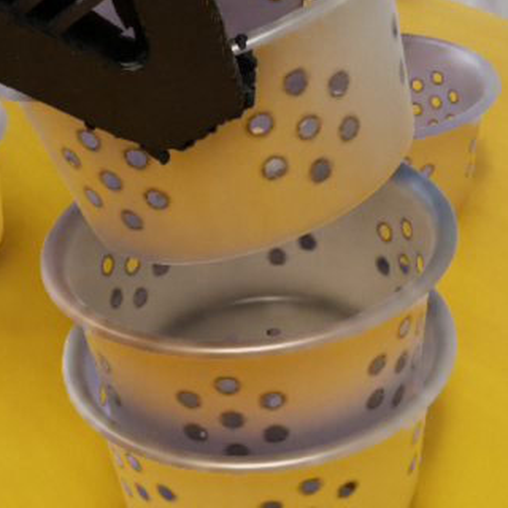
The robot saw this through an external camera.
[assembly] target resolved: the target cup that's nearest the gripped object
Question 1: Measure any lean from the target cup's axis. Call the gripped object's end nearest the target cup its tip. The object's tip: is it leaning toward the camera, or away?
toward

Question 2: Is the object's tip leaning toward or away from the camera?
It's leaning toward the camera.

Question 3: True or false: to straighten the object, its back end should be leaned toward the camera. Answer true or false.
true

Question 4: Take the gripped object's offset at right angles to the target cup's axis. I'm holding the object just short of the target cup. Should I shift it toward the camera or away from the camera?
I should shift it toward the camera.

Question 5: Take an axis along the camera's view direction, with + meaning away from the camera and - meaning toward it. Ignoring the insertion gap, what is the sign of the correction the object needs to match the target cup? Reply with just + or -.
-

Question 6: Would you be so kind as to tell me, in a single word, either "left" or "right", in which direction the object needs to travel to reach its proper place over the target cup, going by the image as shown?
left

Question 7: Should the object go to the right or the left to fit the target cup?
It should go to the left.

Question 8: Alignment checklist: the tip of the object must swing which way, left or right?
left

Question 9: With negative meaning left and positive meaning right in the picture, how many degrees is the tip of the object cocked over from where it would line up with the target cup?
13°

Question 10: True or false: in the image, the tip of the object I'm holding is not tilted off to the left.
True
